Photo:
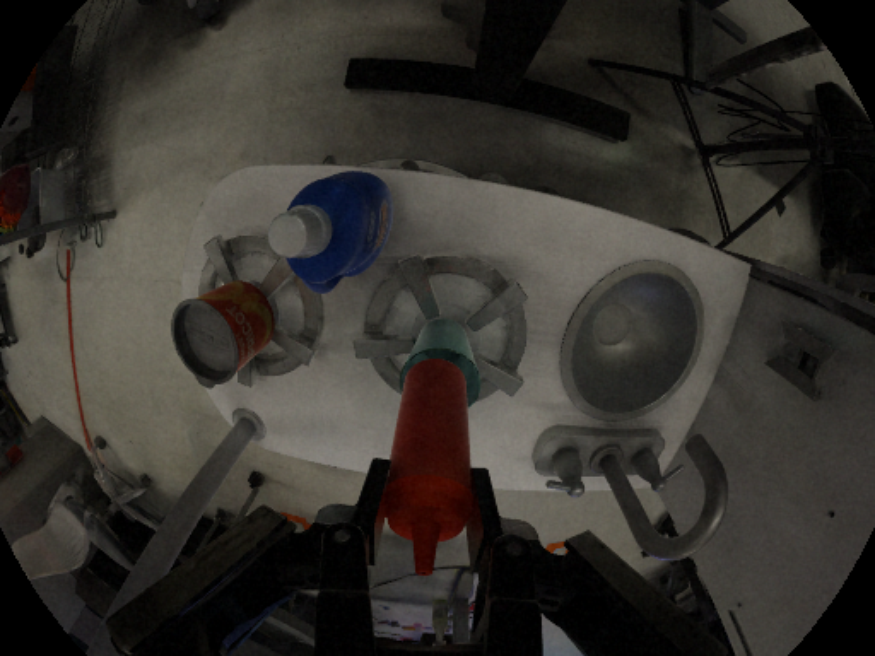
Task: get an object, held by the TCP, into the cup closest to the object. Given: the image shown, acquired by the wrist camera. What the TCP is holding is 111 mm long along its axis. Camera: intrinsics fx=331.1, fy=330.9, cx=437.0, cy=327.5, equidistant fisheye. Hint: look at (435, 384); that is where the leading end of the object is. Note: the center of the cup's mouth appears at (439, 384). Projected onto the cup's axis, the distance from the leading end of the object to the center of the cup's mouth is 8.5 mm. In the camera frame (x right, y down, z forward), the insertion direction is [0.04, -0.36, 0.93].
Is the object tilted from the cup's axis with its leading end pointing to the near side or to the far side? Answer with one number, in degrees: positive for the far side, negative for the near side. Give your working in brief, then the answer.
Leading end at (435, 384)
50 mm back along its center line: (431, 446)
If it were straight, that would be at (430, 441)
The difference has a component of 4.8 px to the far side
At about 1.67 px/mm, that's 4.8 / 1.67 = 2.9 mm
Its tail end leans asin(2.9 / 50) = 3° that way, so its leading end points to the near side
Answer: -3
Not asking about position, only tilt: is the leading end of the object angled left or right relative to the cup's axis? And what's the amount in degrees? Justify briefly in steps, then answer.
Leading end at (435, 384)
50 mm back along its center line: (431, 446)
If it were straight, that would be at (430, 441)
The difference has a component of 1.0 px right
At about 2.26 px/mm, that's 1.0 / 2.26 = 0.4 mm
Its tail end leans asin(0.4 / 50) = 0° that way
Answer: 0°
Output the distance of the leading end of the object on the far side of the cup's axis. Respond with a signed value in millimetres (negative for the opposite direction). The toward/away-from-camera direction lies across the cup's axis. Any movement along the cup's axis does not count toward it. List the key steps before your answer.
Leading end at (435, 384), cup at (439, 384)
Gap along the axis ≈ 8.5 mm
Pushed straight in, it lands at (435, 376)
Its miss has a component of 7.8 px to the near side
Scale that way ≈ 1.45 px/mm
Offset = 7.8 / 1.45 = 5.4 mm
Answer: -5.4
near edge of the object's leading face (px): (437, 357)
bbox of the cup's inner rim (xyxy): [400, 349, 478, 416]
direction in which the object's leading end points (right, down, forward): [0.03, -0.41, 0.91]
